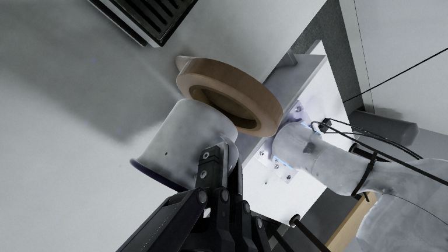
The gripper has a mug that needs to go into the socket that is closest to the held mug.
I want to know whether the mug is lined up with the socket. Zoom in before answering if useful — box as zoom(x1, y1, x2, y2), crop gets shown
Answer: zoom(160, 30, 320, 190)
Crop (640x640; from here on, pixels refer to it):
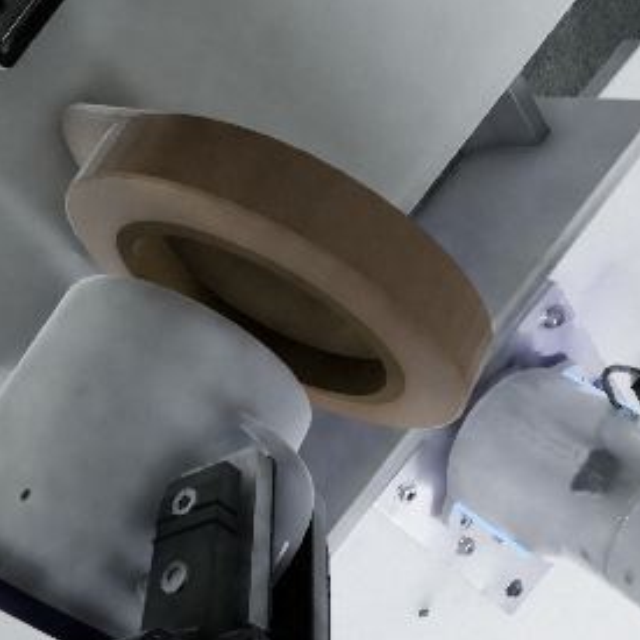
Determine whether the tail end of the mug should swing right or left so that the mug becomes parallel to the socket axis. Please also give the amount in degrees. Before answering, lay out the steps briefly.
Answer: Leading end at (195, 353)
50 mm back along its center line: (109, 501)
If it were straight, that would be at (109, 501)
The difference has a component of 0.0 px right
At about 3.59 px/mm, that's 0.0 / 3.59 = 0.0 mm
Its tail end leans asin(0.0 / 50) = 0° that way
=> 0°
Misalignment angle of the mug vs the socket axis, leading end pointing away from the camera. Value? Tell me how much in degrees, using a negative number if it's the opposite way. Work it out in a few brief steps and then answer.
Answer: If it were straight, the mug would be seen about 77° from end-on
It's seen about 71° from end-on
Its tail end leans 77 - 71 = 6° closer to the camera, so its leading end points farther from the camera
=> 6
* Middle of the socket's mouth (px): (256, 323)
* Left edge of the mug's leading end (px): (83, 289)
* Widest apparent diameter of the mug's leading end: 258 px
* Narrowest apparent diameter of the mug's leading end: 86 px
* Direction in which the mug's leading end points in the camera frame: [0.44, -0.83, 0.33]
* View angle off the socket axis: 72°
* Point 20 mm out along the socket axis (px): (224, 381)
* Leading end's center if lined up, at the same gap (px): (232, 366)
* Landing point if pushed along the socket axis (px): (219, 311)
